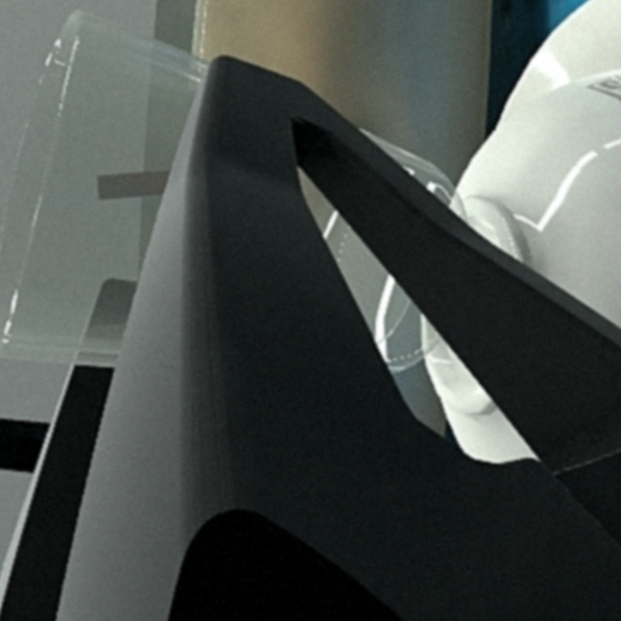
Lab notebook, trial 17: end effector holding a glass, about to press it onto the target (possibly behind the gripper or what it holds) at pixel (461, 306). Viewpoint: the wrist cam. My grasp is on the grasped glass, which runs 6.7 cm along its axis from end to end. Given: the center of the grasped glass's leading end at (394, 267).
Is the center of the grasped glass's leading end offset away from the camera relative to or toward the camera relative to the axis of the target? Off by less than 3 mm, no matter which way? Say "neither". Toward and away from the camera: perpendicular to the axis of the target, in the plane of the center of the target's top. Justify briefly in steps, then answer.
Leading end at (394, 267), target at (461, 306)
Gap along the axis ≈ 18.8 mm
Pushed straight on, it lands at (482, 270)
Its miss has a component of 19.2 px toward the camera
Scale that way ≈ 2.3 px/mm
Offset = 19.2 / 2.3 = 8.3 mm
Answer: Toward
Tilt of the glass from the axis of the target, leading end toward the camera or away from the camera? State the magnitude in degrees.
Away, 21°
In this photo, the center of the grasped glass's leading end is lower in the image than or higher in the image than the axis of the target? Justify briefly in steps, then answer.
Leading end at (394, 267), target at (461, 306)
Gap along the axis ≈ 18.8 mm
Pushed straight on, it lands at (482, 270)
Its miss has a component of 36.1 px up in the image
Scale that way ≈ 4.96 px/mm
Offset = 36.1 / 4.96 = 7.3 mm
Answer: Higher
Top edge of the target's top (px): (464, 195)
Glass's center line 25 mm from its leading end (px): (280, 240)
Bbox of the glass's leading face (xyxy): [330, 164, 476, 374]
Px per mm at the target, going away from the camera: 2.2
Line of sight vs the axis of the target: 63°
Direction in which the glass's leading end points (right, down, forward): [0.86, 0.21, 0.47]
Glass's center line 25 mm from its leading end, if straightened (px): (260, 261)
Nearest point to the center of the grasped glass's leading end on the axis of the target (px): (377, 304)
